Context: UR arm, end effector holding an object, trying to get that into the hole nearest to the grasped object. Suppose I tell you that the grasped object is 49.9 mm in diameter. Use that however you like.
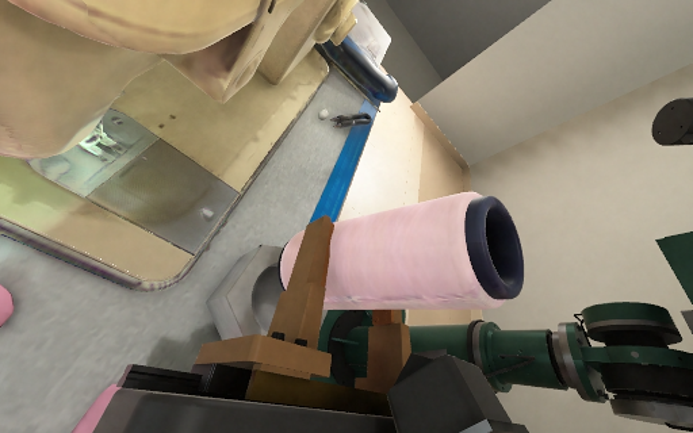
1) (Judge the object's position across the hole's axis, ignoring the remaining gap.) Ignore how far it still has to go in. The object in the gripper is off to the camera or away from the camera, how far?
Away from the camera, 5 mm.
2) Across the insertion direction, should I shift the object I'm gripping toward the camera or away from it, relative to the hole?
I should shift it toward the camera.
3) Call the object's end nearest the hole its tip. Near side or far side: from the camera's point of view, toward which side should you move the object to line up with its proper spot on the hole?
Near side
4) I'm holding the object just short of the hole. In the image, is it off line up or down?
up
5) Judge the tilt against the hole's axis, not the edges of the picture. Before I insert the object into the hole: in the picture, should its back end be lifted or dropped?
Lifted
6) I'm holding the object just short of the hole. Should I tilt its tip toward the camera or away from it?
Toward the camera.
